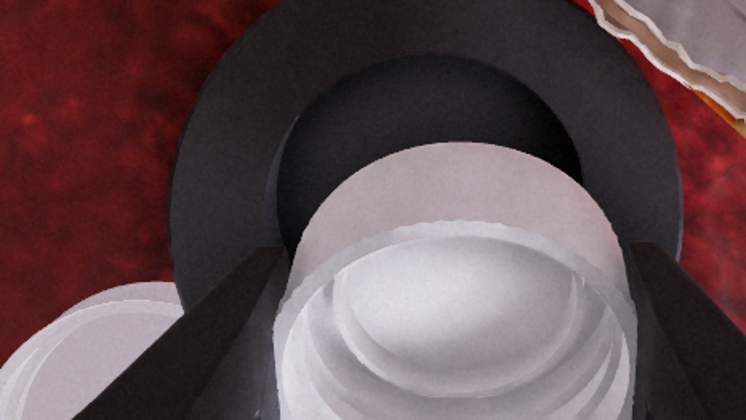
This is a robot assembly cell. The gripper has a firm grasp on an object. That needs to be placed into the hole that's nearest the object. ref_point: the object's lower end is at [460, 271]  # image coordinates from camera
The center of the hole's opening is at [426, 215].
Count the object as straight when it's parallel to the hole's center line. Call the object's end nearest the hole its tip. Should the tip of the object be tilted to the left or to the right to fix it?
The tip should be tilted to the right.
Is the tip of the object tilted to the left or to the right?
The tip is tilted to the left.
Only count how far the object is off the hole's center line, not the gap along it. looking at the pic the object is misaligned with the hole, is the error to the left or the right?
to the right
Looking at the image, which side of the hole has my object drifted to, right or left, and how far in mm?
Right, 4.4 mm
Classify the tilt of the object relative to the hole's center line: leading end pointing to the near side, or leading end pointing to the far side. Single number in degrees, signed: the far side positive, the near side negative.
-21
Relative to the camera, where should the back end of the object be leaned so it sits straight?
Toward the camera
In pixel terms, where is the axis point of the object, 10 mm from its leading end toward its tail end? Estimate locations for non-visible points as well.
[457, 346]
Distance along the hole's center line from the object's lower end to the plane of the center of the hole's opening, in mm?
16.8 mm
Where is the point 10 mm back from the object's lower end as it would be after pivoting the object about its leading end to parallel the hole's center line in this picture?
[457, 311]
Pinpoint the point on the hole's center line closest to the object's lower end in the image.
[417, 268]
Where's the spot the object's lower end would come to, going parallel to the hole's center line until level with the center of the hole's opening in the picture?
[463, 218]
